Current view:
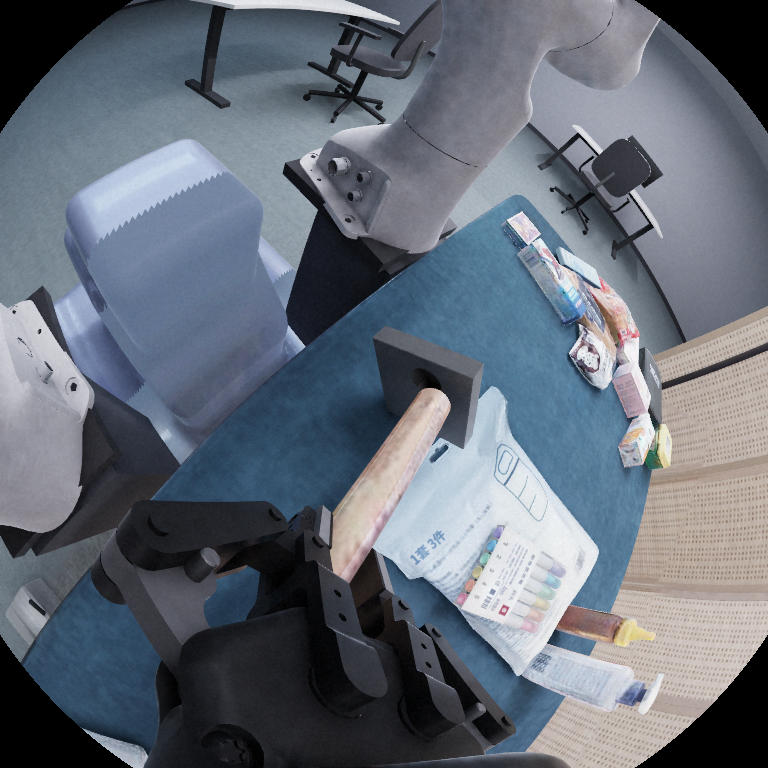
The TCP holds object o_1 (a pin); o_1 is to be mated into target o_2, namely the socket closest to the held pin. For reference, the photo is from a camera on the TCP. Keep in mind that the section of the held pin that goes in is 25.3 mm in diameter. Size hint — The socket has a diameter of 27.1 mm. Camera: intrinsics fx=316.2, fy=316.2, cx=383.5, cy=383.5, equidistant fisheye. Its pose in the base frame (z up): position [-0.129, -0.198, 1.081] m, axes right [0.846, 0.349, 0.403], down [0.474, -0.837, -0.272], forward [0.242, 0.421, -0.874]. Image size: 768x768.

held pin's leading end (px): [434, 401]
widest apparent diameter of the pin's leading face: 35 px
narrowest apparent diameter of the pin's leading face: 26 px
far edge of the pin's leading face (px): [426, 411]
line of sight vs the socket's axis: 56°
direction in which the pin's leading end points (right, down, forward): [0.46, -0.53, 0.71]
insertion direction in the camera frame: [0.60, -0.64, 0.48]
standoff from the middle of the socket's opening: 17 mm
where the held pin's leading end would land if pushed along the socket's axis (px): [446, 385]
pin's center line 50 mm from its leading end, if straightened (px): [392, 454]
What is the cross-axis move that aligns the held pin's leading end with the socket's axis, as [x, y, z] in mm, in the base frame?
[-9.5, 3.2, -15.9]
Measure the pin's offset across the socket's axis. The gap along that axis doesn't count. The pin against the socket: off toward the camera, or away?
toward the camera
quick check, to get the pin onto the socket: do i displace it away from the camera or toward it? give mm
away from the camera, 13 mm
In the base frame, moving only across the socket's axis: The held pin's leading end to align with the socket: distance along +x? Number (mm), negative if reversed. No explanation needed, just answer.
-10
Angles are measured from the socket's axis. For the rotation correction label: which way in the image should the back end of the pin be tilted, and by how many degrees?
Left, 4°
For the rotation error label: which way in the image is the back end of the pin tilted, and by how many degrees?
Right, 4°
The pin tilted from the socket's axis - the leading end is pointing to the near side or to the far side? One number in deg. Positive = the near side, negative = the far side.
-16
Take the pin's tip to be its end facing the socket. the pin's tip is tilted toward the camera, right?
no
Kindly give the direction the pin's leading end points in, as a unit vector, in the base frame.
[0.31, 0.90, -0.29]
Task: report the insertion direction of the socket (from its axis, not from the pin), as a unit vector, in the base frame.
[0.32, 0.95, 0.00]
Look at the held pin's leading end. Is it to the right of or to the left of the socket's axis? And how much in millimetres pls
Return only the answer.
right, 14 mm
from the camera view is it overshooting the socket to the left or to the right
to the right
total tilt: 17°
